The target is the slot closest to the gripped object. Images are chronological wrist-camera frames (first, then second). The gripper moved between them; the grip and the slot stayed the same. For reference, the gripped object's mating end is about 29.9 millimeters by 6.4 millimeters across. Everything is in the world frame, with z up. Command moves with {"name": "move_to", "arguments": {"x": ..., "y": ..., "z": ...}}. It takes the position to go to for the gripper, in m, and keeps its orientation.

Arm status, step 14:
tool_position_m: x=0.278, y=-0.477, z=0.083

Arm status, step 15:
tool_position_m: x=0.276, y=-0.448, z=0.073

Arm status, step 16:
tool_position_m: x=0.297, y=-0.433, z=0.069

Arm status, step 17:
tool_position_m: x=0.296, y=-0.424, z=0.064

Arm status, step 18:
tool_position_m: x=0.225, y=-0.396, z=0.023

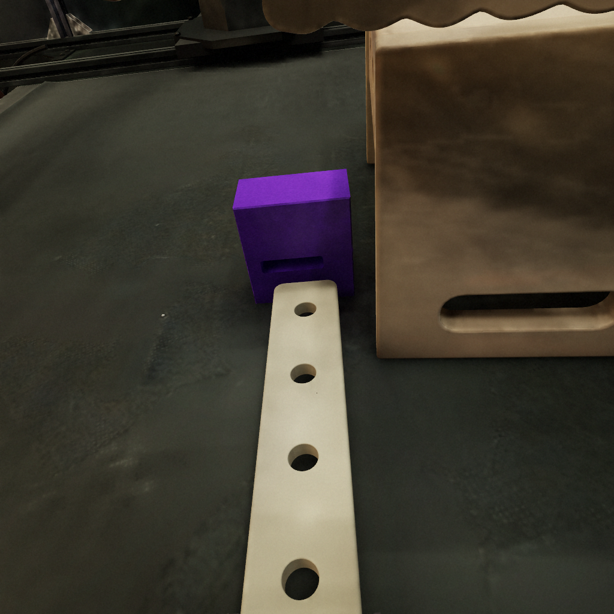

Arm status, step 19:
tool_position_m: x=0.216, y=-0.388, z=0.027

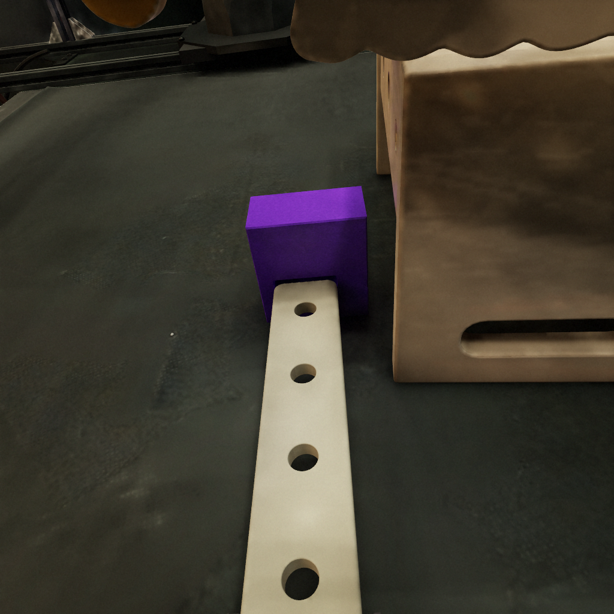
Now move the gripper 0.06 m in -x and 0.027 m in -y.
{"name": "move_to", "arguments": {"x": 0.156, "y": -0.415, "z": 0.027}}
